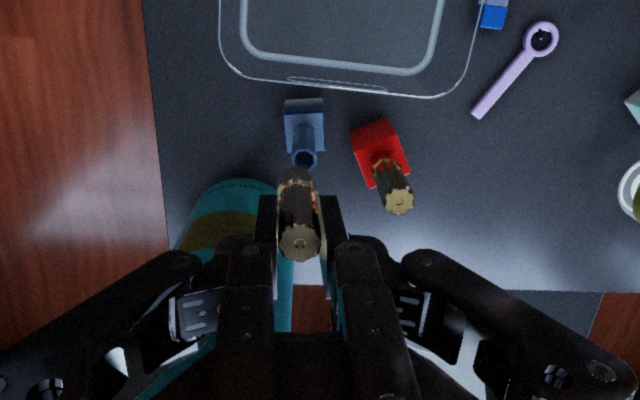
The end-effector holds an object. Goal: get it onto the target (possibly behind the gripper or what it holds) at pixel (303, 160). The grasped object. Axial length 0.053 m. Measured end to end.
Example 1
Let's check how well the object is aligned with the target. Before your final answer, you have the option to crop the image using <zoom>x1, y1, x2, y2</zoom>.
<zoom>230, 120, 350, 240</zoom>
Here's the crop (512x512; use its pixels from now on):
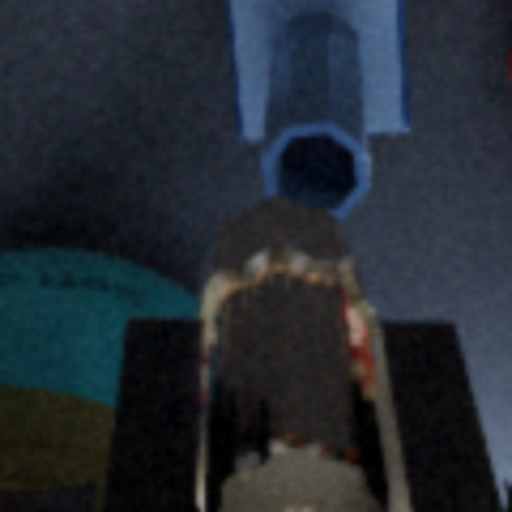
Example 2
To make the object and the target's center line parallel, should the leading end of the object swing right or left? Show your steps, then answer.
Leading end at (279, 269)
30 mm back along its center line: (288, 398)
If it were straight, that would be at (271, 396)
The difference has a component of 17.8 px right
At about 10.86 px/mm, that's 17.8 / 10.86 = 1.6 mm
Its back end leans asin(1.6 / 30) = 3° that way, so its leading end points left
Answer: Right
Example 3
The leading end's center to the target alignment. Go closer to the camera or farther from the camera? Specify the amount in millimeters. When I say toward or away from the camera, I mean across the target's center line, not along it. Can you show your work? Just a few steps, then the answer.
Leading end at (279, 269), target at (314, 173)
Gap along the axis ≈ 28.9 mm
Pushed straight on, it lands at (285, 175)
Its miss has a component of 3.8 px farther from the camera
Scale that way ≈ 7.85 px/mm
Offset = 3.8 / 7.85 = 0.5 mm
Answer: 0.5 mm closer
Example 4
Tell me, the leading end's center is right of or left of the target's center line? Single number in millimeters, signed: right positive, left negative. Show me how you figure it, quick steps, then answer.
Leading end at (279, 269), target at (314, 173)
Gap along the axis ≈ 28.9 mm
Pushed straight on, it lands at (285, 175)
Its miss has a component of 29.0 px left
Scale that way ≈ 8.34 px/mm
Offset = 29.0 / 8.34 = 3.5 mm
Answer: -3.5
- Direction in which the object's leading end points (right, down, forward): [-0.08, -0.43, 0.90]
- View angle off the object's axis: 23°
